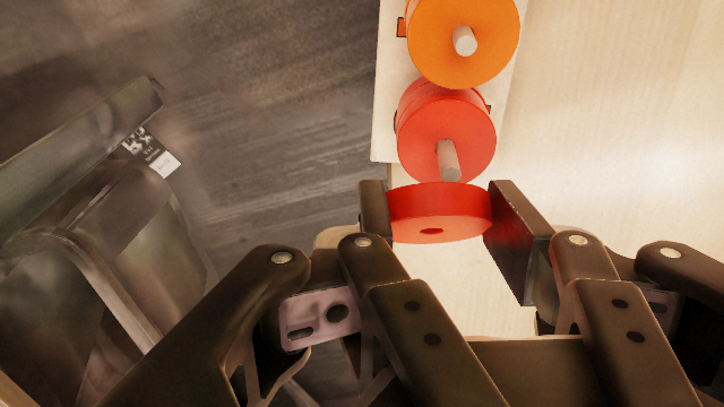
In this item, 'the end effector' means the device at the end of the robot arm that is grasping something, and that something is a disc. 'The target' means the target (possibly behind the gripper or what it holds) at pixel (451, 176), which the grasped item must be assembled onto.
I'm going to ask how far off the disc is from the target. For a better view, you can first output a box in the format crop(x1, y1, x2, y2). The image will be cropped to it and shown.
crop(350, 120, 530, 300)
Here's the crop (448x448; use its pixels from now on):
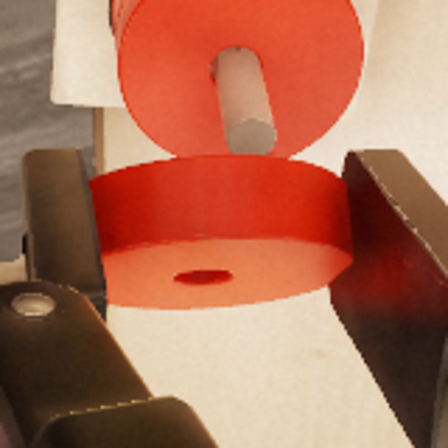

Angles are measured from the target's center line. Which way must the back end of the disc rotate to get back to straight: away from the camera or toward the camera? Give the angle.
Toward the camera, 39°

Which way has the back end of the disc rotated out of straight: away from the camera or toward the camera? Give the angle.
Away from the camera, 39°

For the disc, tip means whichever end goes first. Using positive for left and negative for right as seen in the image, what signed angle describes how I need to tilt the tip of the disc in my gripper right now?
5°

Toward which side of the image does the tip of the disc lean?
Right

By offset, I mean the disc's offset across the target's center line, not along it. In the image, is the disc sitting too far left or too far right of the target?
Left

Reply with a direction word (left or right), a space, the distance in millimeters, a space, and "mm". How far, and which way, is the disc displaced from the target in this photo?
left 8 mm
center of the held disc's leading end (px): (201, 200)
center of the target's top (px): (251, 140)
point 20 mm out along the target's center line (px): (268, 223)
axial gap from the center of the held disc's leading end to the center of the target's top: 13 mm
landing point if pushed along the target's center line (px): (194, 148)
